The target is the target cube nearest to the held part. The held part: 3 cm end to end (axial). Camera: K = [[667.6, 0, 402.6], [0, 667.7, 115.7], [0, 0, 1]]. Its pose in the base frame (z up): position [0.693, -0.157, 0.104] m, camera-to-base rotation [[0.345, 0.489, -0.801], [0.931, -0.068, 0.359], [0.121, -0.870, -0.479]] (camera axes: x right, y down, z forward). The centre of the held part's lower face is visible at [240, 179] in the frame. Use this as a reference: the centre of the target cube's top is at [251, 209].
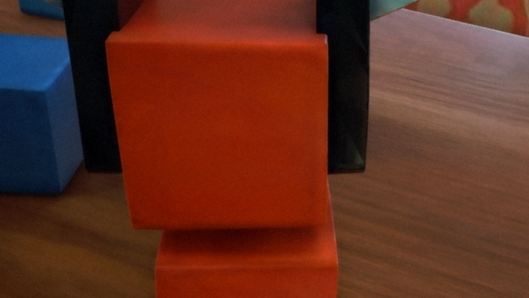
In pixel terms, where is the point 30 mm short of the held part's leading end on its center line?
[230, 10]

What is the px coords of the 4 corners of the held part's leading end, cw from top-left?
[169, 139], [325, 139], [327, 228], [130, 232]

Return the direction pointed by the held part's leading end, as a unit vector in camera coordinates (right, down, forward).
[-0.06, 0.89, 0.45]

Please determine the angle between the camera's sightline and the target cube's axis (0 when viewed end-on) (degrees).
52.7°

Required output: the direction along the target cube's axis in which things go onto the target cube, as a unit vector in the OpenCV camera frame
[-0.12, 0.87, 0.48]

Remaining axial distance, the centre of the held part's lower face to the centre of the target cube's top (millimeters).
6.9 mm

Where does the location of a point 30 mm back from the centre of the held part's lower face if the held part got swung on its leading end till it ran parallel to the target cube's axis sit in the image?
[241, 14]

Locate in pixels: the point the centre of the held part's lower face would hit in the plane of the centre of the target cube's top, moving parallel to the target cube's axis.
[240, 212]

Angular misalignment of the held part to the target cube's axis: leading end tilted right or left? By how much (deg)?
Right, 3.1°

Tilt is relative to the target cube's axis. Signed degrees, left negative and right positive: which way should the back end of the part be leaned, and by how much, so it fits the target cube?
+3.1°

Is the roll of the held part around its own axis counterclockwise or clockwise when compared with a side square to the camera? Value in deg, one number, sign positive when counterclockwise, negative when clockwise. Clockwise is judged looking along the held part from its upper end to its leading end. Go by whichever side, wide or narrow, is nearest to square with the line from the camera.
-7.7

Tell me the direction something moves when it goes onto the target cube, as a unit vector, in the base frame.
[0.00, 0.00, -1.00]

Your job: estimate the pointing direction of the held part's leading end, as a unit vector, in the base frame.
[0.06, 0.05, -1.00]

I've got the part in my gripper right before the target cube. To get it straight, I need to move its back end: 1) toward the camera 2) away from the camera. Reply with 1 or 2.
1

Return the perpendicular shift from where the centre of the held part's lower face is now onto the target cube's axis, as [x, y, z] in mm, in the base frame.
[-0.4, 2.0, 0.0]

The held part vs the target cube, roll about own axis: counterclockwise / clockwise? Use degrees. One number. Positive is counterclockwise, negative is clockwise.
-3.4

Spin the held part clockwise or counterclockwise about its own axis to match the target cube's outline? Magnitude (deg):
Counterclockwise, 3.4°

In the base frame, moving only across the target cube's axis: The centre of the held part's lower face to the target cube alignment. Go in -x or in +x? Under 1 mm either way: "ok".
ok

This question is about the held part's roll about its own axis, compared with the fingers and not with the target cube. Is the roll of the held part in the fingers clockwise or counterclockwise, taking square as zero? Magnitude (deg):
Clockwise, 0.1°

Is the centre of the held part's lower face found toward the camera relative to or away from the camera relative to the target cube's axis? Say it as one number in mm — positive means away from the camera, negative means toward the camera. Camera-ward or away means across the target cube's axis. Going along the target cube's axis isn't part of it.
-0.7

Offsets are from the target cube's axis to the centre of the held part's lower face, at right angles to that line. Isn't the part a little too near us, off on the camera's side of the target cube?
Yes

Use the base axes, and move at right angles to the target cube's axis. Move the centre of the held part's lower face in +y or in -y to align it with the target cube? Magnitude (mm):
+y, 2.0 mm

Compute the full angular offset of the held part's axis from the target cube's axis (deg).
4.2°
